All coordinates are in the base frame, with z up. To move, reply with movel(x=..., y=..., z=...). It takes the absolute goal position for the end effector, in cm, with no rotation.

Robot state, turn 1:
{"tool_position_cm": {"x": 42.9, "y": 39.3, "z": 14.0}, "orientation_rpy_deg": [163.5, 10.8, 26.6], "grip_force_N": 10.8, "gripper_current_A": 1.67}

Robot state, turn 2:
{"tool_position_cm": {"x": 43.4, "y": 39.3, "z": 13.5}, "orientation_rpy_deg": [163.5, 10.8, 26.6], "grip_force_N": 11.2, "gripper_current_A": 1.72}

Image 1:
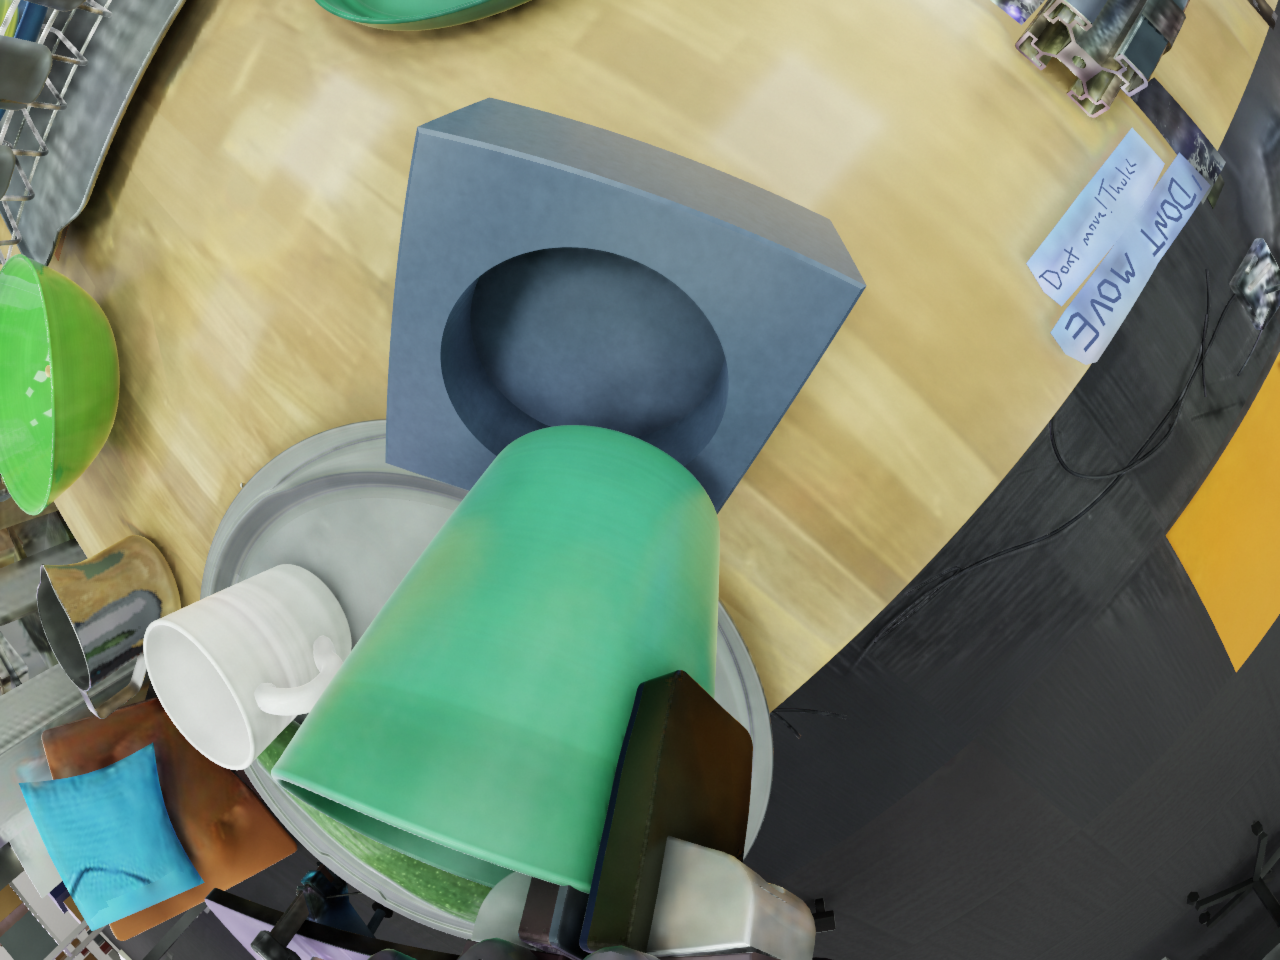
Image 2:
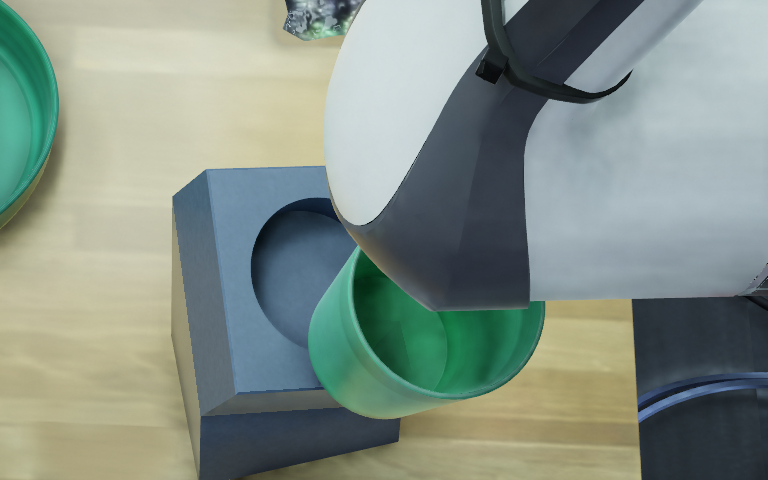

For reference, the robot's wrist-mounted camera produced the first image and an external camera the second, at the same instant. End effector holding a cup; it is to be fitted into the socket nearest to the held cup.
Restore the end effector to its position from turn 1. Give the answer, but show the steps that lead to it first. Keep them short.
Now at {"x": 43.4, "y": 39.3, "z": 13.5}
Move by {"x": -0.5, "y": 0.0, "z": 0.5}
x: 43.4 - 0.5 = 42.9
y: 39.3 + 0.0 = 39.3
z: 13.5 + 0.5 = 14.0
Answer: movel(x=42.9, y=39.3, z=14.0)

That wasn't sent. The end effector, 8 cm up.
movel(x=43.4, y=39.3, z=21.5)
